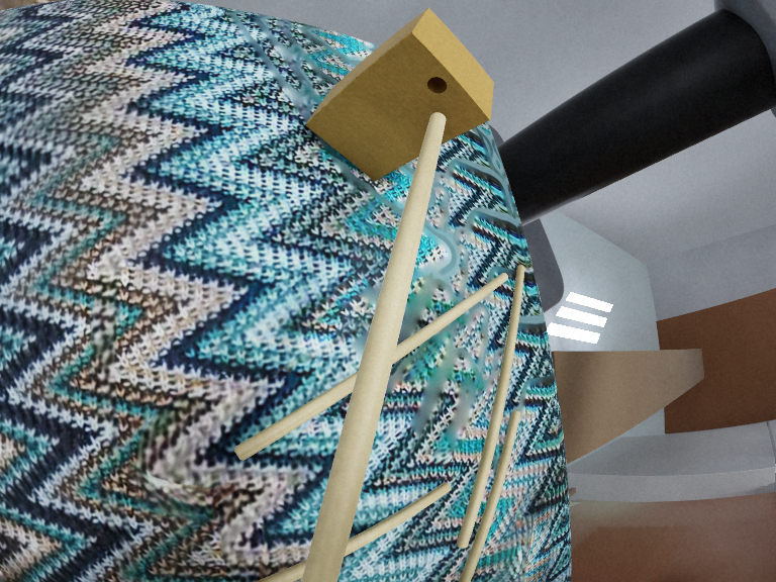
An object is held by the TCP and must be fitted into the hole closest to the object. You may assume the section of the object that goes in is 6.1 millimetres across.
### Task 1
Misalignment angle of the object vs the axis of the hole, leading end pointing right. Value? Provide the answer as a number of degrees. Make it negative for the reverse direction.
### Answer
-1
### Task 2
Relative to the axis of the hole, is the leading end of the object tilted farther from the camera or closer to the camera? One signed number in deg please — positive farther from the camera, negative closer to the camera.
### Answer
+3
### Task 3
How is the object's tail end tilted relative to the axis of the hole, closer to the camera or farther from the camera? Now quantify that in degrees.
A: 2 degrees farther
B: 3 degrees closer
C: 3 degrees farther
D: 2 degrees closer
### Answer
B
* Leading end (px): [438, 117]
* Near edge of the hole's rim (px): [439, 77]
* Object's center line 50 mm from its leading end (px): [415, 209]
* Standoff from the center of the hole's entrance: 24 mm
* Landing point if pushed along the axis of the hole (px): [447, 88]
